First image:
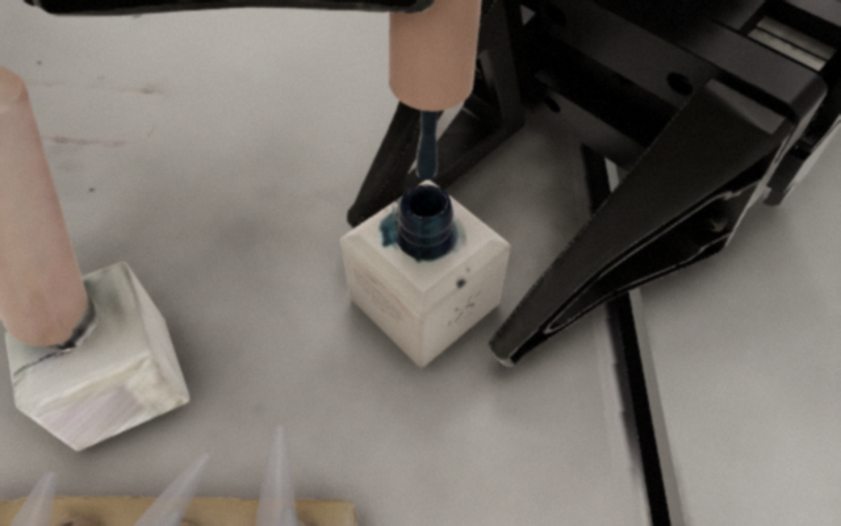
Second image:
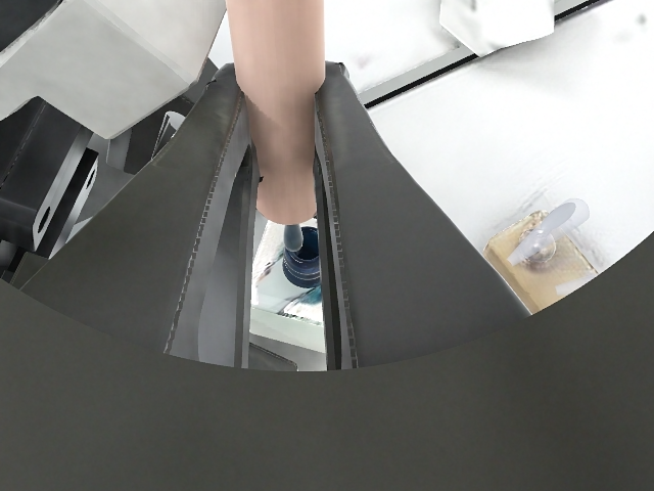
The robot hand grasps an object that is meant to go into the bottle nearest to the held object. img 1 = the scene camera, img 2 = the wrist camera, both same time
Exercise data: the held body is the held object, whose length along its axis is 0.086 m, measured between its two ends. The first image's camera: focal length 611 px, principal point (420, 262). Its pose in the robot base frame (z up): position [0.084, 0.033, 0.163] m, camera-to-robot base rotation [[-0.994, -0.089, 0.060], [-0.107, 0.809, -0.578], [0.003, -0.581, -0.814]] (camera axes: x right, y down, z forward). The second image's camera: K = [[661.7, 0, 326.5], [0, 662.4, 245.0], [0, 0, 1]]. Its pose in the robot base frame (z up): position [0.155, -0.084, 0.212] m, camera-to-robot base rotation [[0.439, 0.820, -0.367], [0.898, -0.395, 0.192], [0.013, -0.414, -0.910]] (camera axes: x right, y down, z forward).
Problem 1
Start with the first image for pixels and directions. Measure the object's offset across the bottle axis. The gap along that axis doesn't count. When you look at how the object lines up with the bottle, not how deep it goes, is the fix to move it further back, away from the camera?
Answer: No
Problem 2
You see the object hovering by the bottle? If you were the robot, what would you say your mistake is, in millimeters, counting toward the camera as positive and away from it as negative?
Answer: -4 mm
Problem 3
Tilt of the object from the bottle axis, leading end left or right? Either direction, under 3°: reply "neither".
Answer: neither
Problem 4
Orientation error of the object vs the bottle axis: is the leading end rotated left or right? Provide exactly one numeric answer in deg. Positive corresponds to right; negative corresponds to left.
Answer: -1
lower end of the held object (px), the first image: (426, 176)
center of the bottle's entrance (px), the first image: (425, 201)
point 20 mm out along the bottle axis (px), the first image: (426, 133)
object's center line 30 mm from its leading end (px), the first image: (432, 60)
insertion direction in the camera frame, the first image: [0.00, 0.58, 0.81]
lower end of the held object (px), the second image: (293, 245)
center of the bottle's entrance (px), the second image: (307, 245)
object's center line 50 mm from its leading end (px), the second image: (284, 120)
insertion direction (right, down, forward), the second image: [-0.01, 0.41, 0.91]
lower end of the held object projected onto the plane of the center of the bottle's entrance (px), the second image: (294, 252)
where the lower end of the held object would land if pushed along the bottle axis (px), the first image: (426, 188)
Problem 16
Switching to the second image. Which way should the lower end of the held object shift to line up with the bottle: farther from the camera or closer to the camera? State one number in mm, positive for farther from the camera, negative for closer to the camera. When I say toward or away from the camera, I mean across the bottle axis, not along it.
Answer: 2
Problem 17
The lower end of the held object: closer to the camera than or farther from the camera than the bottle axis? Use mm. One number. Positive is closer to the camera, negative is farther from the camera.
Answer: 2
